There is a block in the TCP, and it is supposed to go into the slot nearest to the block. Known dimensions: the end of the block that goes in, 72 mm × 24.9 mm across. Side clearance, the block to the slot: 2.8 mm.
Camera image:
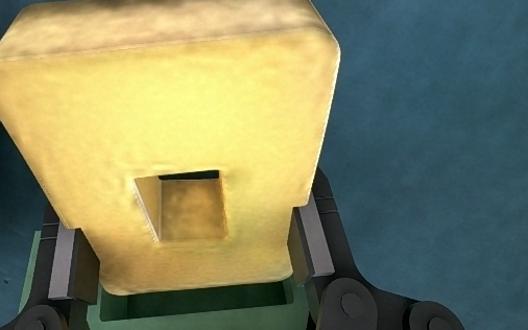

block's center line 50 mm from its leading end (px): [186, 188]

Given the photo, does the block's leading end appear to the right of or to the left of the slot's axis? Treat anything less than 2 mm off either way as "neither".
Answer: right

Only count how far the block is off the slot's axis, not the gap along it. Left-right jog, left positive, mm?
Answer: 3 mm

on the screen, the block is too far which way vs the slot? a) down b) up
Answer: b

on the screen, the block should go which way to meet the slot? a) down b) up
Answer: a
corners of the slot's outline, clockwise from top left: [105, 241], [277, 222], [295, 303], [98, 322]
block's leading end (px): [198, 257]

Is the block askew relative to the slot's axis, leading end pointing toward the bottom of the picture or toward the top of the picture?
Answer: down

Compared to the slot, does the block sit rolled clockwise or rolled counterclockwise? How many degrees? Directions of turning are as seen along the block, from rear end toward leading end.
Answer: counterclockwise, 1 degree

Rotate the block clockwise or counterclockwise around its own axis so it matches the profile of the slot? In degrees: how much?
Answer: clockwise, 1 degree

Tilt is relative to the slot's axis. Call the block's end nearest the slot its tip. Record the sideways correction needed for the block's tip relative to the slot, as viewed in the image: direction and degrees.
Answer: Right, 3°

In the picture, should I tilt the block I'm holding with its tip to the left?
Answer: No
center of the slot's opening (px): [192, 269]
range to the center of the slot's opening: 16.9 cm
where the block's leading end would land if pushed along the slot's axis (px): [199, 260]

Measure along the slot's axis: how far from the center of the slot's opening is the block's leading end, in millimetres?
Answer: Hard to tell from nearly end-on: roughly 0 to 14 mm. A side view would settle it.
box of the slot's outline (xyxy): [98, 222, 295, 322]
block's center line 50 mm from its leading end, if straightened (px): [175, 216]
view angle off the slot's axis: 14 degrees
